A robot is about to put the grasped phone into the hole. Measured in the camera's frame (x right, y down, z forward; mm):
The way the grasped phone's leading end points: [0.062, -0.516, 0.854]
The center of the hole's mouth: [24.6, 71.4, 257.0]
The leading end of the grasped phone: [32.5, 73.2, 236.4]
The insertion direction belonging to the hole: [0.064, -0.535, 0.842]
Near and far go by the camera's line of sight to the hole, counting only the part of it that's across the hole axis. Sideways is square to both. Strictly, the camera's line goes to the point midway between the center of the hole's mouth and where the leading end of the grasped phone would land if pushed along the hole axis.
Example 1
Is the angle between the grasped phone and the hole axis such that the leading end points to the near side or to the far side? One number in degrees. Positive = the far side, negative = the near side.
1
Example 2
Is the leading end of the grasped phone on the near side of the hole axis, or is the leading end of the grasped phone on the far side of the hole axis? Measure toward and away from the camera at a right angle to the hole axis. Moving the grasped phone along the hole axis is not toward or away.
near side
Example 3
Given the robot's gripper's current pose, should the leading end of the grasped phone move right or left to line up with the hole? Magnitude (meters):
left, 0.0099 m
